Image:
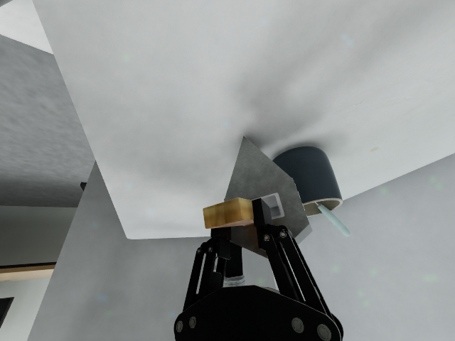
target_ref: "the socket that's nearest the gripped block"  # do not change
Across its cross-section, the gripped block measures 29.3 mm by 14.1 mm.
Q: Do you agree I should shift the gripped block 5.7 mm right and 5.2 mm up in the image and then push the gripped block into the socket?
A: No. Tilt the gripped block's back end 3 degrees right and 11 degrees up in the image, pivoting on its leading end. Then make that move, and guide it straight in.

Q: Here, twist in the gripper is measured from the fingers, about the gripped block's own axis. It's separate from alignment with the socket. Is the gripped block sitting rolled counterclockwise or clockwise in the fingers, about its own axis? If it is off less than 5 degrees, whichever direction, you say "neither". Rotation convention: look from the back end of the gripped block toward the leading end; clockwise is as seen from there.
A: neither
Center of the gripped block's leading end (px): (253, 214)
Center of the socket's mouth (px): (260, 209)
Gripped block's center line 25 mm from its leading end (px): (242, 214)
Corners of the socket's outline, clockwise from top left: (241, 204), (275, 194), (281, 215), (245, 223)
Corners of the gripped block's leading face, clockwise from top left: (238, 211), (266, 203), (270, 218), (241, 225)
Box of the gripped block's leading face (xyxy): [238, 203, 270, 225]
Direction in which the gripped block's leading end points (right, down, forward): [0.49, 0.24, 0.84]
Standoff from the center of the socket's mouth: 3.4 mm
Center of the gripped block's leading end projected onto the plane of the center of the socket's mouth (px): (254, 215)
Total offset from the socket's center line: 7.7 mm
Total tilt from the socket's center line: 12 degrees
